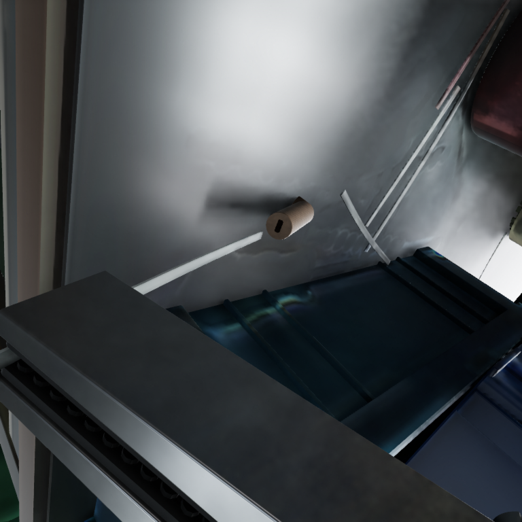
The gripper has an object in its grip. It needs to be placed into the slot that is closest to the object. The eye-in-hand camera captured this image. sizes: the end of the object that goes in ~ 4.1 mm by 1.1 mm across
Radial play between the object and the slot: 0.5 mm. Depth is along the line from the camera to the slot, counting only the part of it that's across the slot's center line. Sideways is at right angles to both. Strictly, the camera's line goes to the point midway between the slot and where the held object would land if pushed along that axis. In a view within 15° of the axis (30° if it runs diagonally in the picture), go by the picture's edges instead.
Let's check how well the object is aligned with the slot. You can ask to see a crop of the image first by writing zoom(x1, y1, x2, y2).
zoom(220, 200, 320, 300)
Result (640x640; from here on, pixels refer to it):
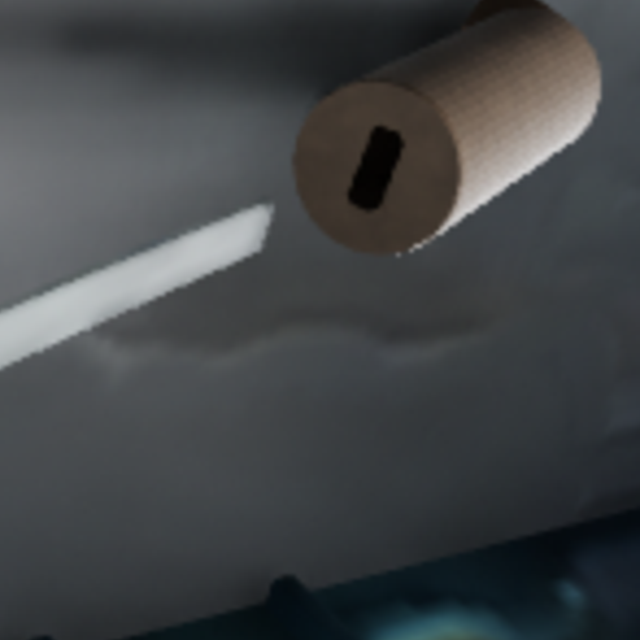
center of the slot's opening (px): (375, 169)
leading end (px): (259, 224)
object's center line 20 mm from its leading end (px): (103, 301)
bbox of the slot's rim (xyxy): [347, 125, 403, 211]
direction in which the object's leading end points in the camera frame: [0.40, -0.25, 0.88]
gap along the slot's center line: 1 mm
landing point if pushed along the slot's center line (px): (266, 220)
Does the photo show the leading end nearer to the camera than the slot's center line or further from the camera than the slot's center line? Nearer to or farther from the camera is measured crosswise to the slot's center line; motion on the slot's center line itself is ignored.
further
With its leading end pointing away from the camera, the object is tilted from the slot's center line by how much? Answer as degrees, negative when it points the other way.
-3.8
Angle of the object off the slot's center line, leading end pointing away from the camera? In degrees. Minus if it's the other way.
-3.8
